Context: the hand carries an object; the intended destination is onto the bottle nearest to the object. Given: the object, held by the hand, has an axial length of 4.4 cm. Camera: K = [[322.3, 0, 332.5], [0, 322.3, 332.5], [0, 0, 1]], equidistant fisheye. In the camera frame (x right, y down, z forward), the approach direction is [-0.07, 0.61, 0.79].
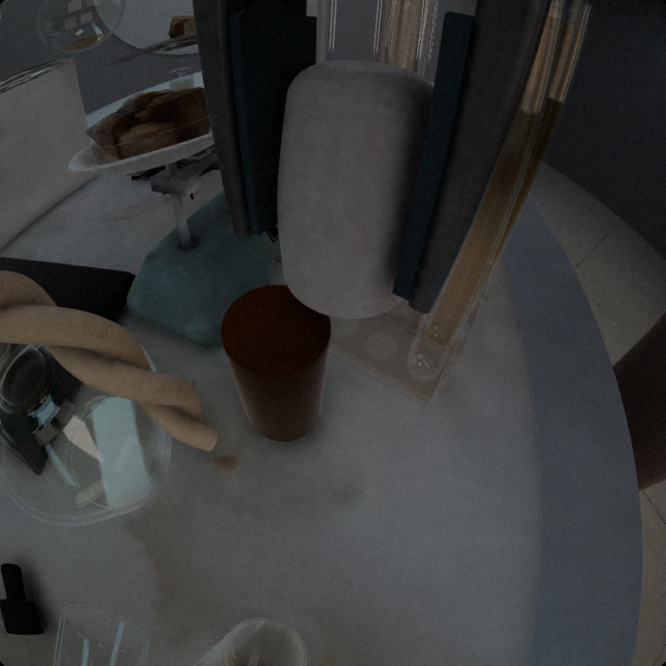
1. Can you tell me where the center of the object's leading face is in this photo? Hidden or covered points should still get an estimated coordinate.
(348, 268)
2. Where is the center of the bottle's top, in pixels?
(273, 319)
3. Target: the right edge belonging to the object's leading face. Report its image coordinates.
(410, 270)
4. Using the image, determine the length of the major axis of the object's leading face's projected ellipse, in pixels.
128 px
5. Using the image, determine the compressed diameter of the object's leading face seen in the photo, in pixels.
88 px
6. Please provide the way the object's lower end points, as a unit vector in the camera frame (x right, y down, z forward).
[-0.04, 0.57, 0.82]
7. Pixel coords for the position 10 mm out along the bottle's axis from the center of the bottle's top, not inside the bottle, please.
(271, 293)
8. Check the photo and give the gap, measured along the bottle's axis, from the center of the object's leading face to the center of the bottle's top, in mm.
20 mm
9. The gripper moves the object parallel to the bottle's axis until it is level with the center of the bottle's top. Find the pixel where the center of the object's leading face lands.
(340, 323)
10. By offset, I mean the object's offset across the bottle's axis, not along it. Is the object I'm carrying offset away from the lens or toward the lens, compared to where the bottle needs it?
It's offset toward the lens.
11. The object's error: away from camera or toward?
Toward the camera.
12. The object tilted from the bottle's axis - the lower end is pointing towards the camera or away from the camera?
Away
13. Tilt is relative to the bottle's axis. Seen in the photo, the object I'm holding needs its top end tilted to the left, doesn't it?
No
